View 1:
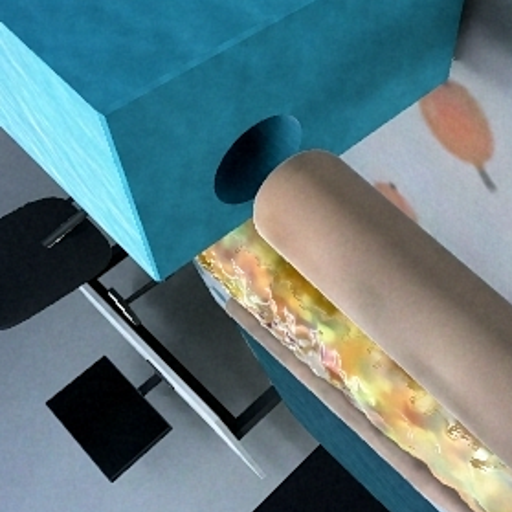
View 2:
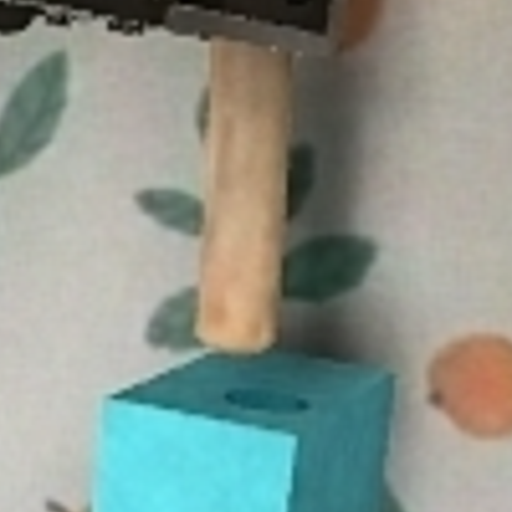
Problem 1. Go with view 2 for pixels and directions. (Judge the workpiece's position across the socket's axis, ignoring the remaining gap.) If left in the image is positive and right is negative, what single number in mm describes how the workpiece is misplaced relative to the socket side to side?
+7.3 mm
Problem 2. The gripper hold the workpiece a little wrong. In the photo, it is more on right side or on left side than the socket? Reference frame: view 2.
Left side
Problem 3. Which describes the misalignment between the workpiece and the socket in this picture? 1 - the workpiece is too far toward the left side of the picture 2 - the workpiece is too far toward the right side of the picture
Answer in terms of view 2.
1
